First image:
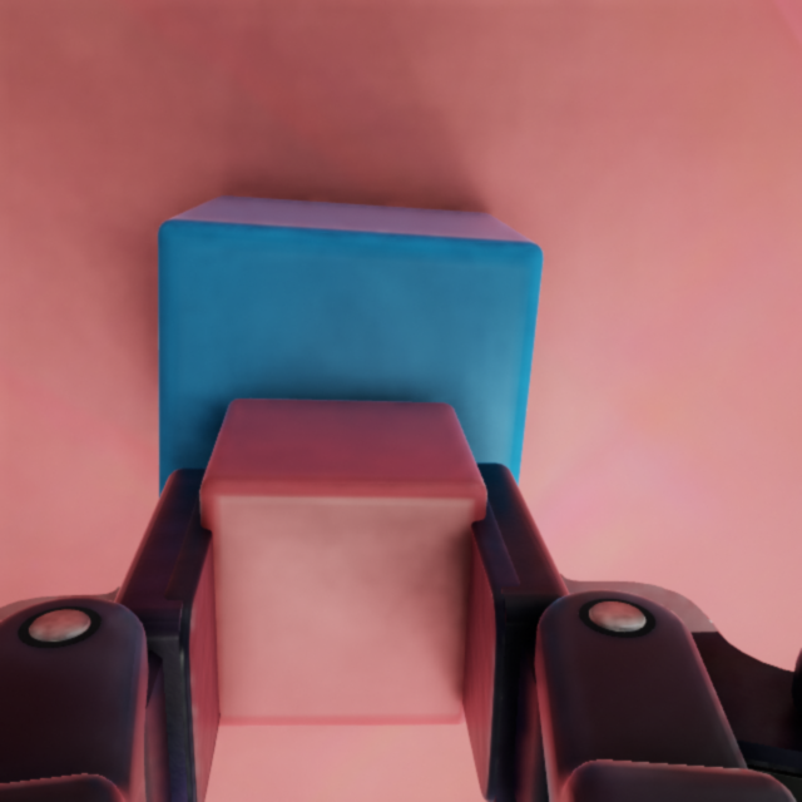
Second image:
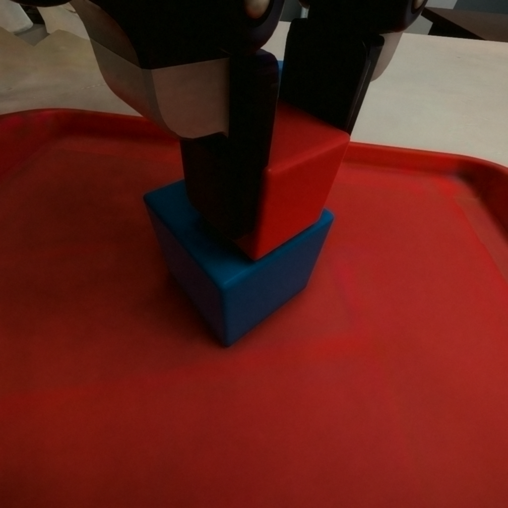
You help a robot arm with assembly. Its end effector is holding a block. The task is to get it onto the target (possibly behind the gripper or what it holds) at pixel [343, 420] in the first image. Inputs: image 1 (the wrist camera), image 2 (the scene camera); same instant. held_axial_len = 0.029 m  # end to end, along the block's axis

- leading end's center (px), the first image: (339, 500)
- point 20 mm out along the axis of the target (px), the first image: (340, 474)
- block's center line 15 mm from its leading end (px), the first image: (340, 551)
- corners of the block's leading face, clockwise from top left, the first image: (228, 394), (454, 399), (441, 597), (231, 596)
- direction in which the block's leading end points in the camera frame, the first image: [-0.07, -0.30, 0.95]
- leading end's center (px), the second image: (257, 214)
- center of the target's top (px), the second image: (238, 203)
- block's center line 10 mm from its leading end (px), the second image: (261, 189)
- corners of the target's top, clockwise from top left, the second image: (140, 193), (248, 151), (337, 214), (221, 288)
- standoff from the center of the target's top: 3 mm
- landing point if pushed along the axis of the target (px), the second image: (257, 220)
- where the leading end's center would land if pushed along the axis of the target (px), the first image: (340, 493)
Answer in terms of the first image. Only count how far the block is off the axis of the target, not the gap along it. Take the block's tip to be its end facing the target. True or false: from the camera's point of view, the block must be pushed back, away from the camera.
False
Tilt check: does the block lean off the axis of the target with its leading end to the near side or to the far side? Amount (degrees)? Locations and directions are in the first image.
1° to the near side
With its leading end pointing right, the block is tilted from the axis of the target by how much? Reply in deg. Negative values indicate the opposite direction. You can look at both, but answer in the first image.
-2
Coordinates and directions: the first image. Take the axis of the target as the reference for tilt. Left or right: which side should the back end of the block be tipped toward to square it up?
Left
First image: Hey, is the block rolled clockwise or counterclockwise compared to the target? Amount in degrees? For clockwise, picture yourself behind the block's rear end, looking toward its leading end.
1° counterclockwise
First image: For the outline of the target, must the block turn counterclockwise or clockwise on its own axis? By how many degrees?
1° clockwise
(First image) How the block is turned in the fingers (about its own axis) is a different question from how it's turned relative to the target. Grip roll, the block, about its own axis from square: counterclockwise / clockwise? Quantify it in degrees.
1° clockwise
